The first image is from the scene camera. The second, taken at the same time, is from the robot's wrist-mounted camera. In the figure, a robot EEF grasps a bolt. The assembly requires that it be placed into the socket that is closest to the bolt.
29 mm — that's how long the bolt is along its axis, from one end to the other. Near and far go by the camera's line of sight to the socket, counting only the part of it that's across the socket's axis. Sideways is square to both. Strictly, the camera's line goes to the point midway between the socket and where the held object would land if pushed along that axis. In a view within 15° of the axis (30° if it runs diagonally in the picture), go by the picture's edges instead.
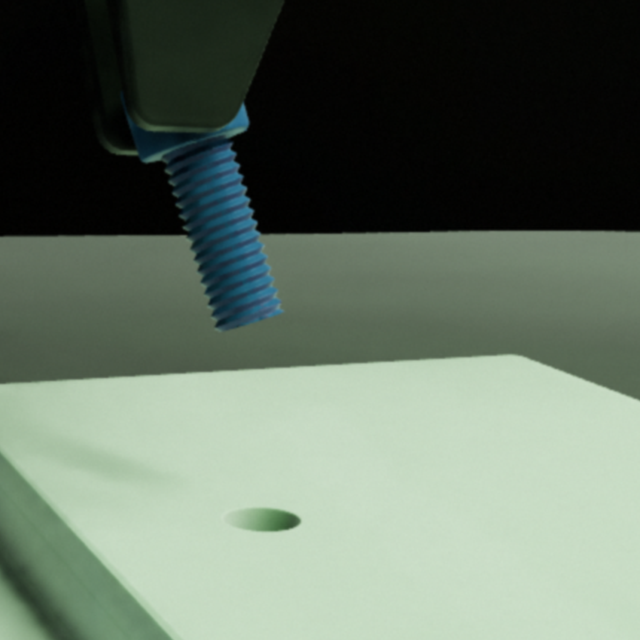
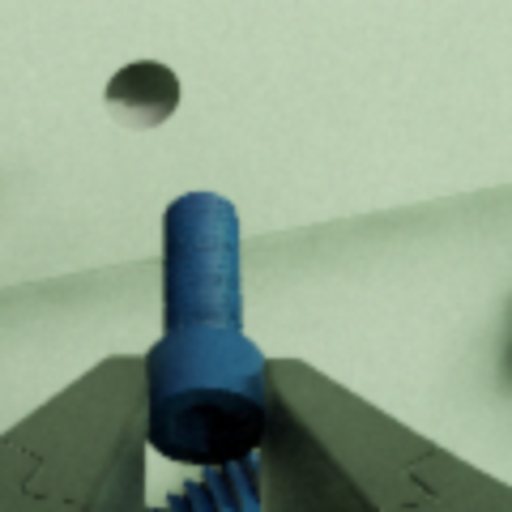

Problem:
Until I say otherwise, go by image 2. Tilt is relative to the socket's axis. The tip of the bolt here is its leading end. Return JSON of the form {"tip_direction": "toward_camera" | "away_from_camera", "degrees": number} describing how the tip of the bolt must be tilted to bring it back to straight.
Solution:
{"tip_direction": "away_from_camera", "degrees": 8.6}
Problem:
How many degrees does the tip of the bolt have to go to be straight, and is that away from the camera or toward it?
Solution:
8.6°, away from the camera
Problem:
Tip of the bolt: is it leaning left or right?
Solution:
Right.
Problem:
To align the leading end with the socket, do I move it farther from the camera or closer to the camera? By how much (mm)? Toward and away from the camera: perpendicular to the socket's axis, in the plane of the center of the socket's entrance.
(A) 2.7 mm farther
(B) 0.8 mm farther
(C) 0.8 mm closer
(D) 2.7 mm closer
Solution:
D
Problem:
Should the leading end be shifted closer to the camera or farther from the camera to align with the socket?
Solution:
closer
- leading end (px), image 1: (250, 322)
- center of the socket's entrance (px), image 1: (261, 518)
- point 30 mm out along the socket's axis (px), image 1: (274, 264)
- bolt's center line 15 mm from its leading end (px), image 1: (211, 192)
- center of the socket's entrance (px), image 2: (141, 97)
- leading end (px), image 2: (201, 217)
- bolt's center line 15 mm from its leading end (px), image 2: (203, 323)
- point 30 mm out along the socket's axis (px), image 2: (213, 226)
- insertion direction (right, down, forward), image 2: [-0.26, -0.49, 0.83]
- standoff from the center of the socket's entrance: 23.6 mm
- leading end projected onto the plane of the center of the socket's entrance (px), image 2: (146, 117)
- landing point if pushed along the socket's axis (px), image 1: (241, 521)
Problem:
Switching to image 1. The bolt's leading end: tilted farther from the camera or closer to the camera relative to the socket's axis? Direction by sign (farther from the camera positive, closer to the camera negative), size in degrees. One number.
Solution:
-8.3
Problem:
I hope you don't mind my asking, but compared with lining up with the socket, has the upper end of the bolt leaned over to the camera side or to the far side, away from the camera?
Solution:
Far side
